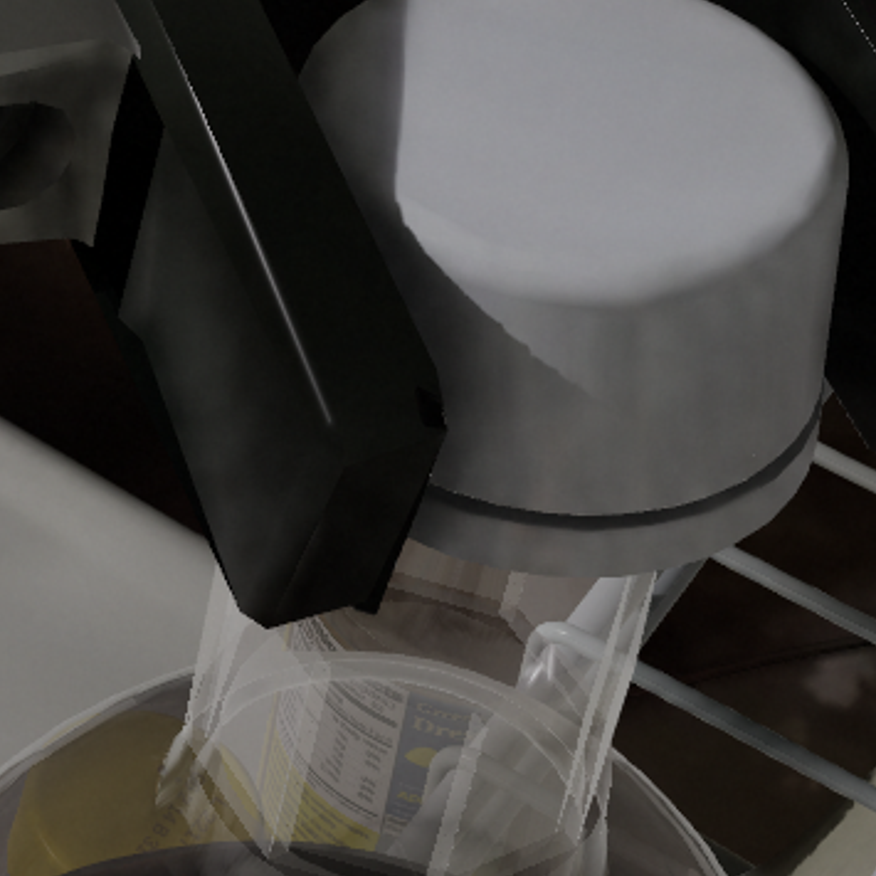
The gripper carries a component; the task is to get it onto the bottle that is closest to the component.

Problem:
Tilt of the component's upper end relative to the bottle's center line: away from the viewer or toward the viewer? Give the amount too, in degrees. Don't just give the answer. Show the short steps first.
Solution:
Leading end at (543, 393)
20 mm back along its center line: (580, 109)
If it were straight, that would be at (609, 136)
The difference has a component of 21.0 px away from the viewer
At about 12.01 px/mm, that's 21.0 / 12.01 = 1.7 mm
Its upper end leans asin(1.7 / 20) = 5° that way, so its leading end points toward the viewer
Answer: away, 5 degrees
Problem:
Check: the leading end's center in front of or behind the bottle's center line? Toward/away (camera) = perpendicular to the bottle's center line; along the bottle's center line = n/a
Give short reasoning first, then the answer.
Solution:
Leading end at (543, 393), bottle at (445, 543)
Gap along the axis ≈ 9.9 mm
Pushed straight on, it lands at (513, 508)
Its miss has a component of 50.7 px away from the viewer
Scale that way ≈ 12.49 px/mm
Offset = 50.7 / 12.49 = 4.1 mm
Answer: behind
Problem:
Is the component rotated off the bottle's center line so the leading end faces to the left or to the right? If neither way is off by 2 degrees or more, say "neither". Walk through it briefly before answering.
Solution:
Leading end at (543, 393)
20 mm back along its center line: (580, 109)
If it were straight, that would be at (609, 136)
The difference has a component of 34.7 px to the left
At about 18.57 px/mm, that's 34.7 / 18.57 = 1.9 mm
Its upper end leans asin(1.9 / 20) = 5° that way, so its leading end points to the right
Answer: right
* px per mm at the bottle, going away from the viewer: 12.7
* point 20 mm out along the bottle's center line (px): (504, 301)
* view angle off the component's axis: 51 degrees
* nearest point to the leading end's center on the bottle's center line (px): (473, 427)
